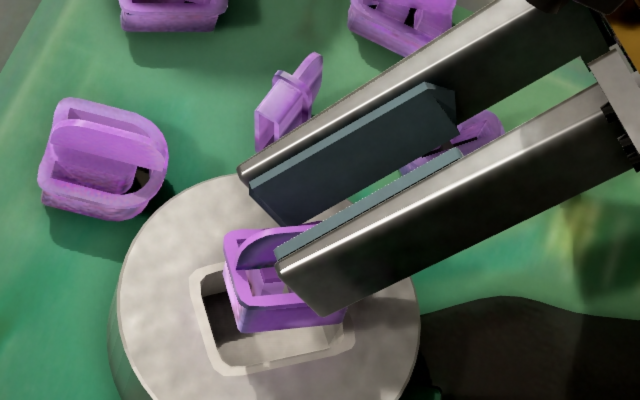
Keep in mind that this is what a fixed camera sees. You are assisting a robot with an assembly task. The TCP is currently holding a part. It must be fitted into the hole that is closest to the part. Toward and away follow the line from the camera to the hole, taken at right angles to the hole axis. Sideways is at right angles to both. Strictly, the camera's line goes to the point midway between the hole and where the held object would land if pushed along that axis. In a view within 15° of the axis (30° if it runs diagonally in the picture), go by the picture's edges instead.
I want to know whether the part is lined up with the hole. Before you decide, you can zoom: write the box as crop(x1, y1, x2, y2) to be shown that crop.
crop(120, 140, 380, 400)
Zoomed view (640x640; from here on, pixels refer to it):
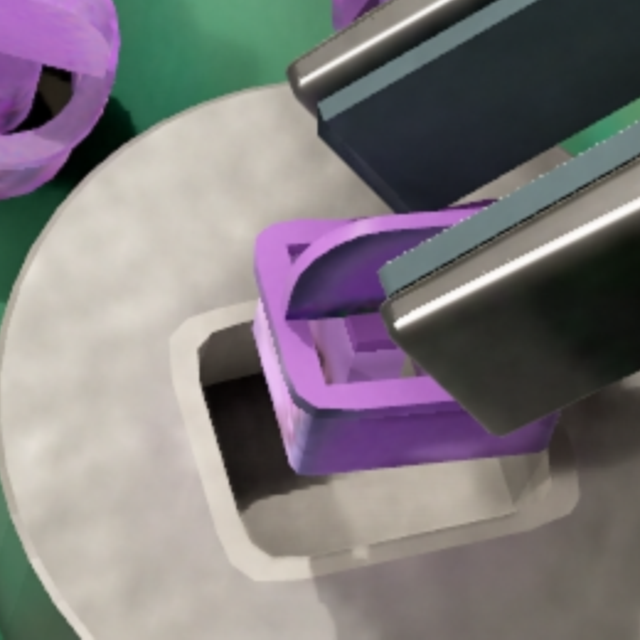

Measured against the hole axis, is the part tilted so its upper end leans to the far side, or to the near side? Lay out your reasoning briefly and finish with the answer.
Bottom at x=399, y=381
20 mm back along its center line: x=440, y=240
If it were straight, that would be at x=447, y=287
The difference has a component of 42.8 px to the far side
At about 10.4 px/mm, that's 42.8 / 10.4 = 4.1 mm
Its upper end leans asin(4.1 / 20) = 12° that way, so its bottom points to the near side
So: Far side

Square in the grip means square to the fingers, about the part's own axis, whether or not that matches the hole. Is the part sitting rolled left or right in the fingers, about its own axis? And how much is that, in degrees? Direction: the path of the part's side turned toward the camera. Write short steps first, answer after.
Across its bottom, its midline runs from x=270, y=393 to x=526, y=369
Square in the fingers, that would run from x=273, y=401 to x=523, y=361
So it's rolled about 4° left
So: Left, 4°

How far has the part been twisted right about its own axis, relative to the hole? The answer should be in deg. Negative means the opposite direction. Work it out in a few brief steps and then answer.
Across its bottom, its midline runs from x=270, y=393 to x=526, y=369
Matched to the hole, that would run from x=273, y=403 to x=522, y=359
So it's rolled about 5° left
So: -5

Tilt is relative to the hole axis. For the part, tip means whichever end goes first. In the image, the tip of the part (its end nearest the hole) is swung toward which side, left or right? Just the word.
right

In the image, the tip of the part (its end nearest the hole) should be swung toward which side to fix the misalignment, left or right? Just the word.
left
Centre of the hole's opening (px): x=373, y=414
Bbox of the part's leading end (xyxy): [247, 289, 553, 477]
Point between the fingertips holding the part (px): x=398, y=249
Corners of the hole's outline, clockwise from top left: x=183, y=328, x=488, y=269, x=564, y=502, x=254, y=568
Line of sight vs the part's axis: 39°
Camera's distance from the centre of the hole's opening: 37.9 cm
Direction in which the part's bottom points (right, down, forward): [-0.19, 0.64, 0.74]

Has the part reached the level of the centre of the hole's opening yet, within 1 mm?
No
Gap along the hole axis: 8.0 mm
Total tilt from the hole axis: 14°
